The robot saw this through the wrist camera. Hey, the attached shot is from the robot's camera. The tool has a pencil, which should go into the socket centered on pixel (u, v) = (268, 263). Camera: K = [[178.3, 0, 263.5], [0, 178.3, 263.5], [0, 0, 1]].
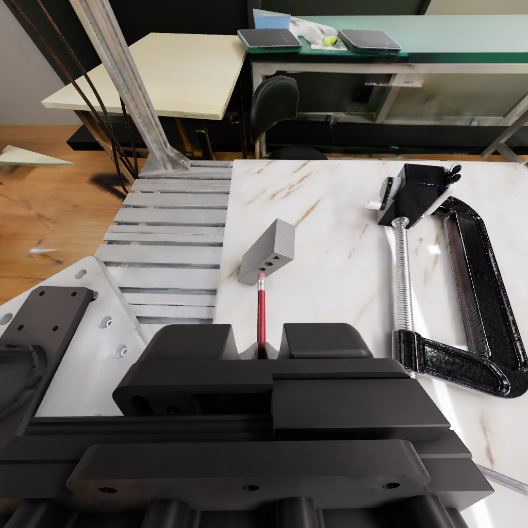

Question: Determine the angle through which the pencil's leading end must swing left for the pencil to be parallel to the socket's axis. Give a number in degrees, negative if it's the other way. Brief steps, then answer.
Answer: Leading end at (261, 274)
50 mm back along its center line: (261, 323)
If it were straight, that would be at (255, 323)
The difference has a component of 5.9 px right
At about 1.1 px/mm, that's 5.9 / 1.1 = 5.4 mm
Its tail end leans asin(5.4 / 50) = 6° that way, so its leading end points left
Final answer: -6
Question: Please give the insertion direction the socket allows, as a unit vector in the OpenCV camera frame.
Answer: [0.11, -0.88, 0.46]
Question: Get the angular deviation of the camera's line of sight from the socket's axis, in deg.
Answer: 62°
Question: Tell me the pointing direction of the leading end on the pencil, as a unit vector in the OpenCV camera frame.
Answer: [-0.01, -0.86, 0.50]
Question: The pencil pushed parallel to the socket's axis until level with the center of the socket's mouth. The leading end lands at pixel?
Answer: (262, 265)
